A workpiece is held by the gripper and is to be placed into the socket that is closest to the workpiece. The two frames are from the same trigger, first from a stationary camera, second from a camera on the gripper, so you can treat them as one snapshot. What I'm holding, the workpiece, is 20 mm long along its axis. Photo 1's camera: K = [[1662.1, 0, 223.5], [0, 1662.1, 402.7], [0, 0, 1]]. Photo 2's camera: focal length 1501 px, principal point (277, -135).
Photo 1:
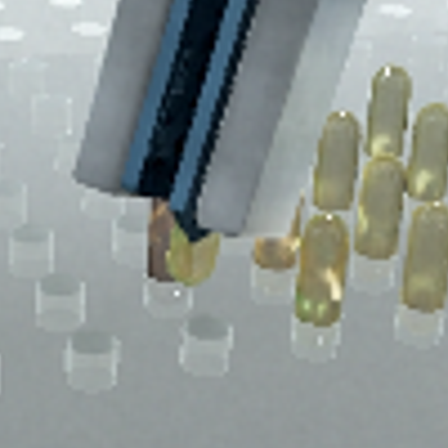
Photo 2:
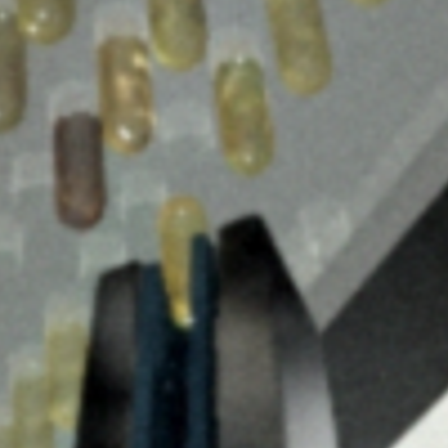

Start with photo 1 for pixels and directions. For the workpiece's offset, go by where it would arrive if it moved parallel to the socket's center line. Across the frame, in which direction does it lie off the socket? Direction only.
left
